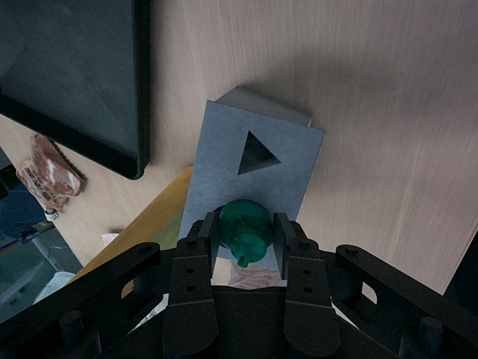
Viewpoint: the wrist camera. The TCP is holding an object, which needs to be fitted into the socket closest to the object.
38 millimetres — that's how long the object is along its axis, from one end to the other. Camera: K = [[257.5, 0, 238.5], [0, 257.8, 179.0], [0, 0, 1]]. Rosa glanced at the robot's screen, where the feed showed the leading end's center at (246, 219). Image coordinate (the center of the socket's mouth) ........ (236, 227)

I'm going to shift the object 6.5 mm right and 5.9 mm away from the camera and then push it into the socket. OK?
No. That move goes the wrong way. Shift the object 6.5 mm left and 5.9 mm away from the camera. Then push it straight in.
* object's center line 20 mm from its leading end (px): (247, 234)
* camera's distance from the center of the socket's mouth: 17.8 cm
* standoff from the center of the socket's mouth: 0.3 mm
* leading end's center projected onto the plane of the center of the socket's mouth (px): (246, 219)
